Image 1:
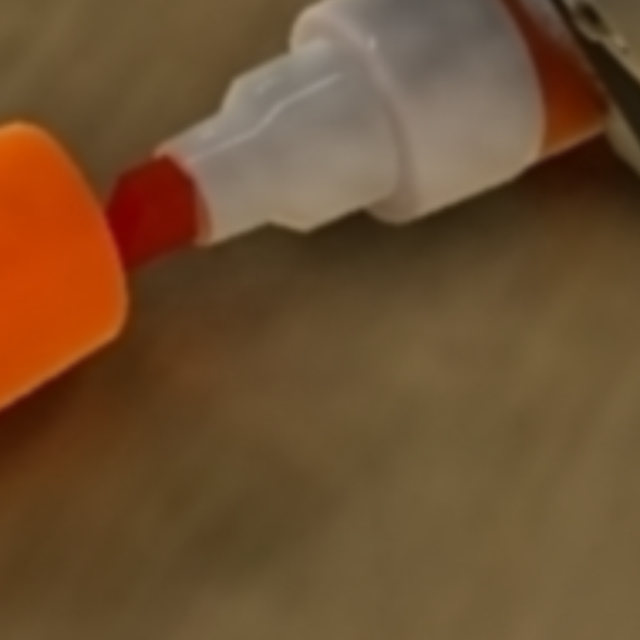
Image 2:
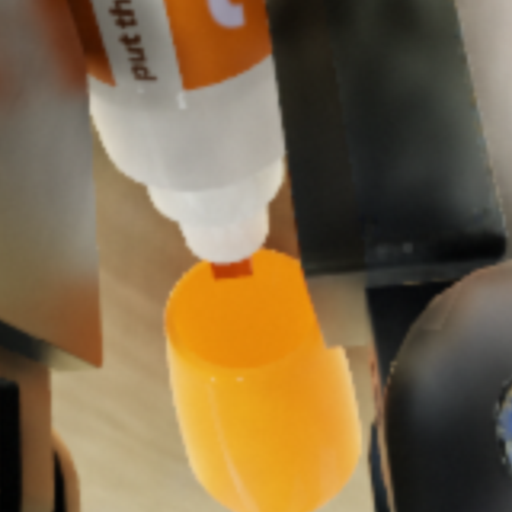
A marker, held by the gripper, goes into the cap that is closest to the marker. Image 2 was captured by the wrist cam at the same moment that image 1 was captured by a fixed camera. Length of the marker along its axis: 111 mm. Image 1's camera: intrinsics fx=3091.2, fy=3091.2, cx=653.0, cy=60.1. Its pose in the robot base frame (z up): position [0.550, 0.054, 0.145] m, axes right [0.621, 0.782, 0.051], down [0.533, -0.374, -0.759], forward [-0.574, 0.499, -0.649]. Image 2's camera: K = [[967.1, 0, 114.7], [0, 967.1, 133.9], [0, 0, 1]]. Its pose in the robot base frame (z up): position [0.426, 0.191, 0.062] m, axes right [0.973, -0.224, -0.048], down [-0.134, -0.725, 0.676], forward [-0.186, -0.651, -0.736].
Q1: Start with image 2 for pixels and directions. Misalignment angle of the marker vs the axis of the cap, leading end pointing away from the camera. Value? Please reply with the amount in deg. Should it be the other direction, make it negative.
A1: 0.8
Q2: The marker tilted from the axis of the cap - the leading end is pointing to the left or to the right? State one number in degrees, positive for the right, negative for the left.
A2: -0.1
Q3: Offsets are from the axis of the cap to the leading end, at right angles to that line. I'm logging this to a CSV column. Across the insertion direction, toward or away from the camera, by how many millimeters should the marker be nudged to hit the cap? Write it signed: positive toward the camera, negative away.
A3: 3.1
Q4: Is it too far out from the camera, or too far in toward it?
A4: Too far out from the camera, 3.1 mm.
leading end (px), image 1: (103, 243)
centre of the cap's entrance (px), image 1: (67, 229)
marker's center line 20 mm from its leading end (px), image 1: (361, 124)
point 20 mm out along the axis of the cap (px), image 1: (330, 110)
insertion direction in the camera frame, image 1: [-0.79, 0.37, -0.49]
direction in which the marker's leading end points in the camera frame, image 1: [-0.79, 0.38, -0.48]
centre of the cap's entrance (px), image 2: (244, 308)
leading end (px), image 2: (234, 264)
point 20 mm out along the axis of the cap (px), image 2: (211, 152)
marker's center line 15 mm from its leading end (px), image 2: (210, 150)
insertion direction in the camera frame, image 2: [0.22, 0.72, 0.65]
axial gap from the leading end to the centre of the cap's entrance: 2.6 mm
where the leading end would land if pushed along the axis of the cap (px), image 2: (238, 282)
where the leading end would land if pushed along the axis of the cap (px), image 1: (68, 260)
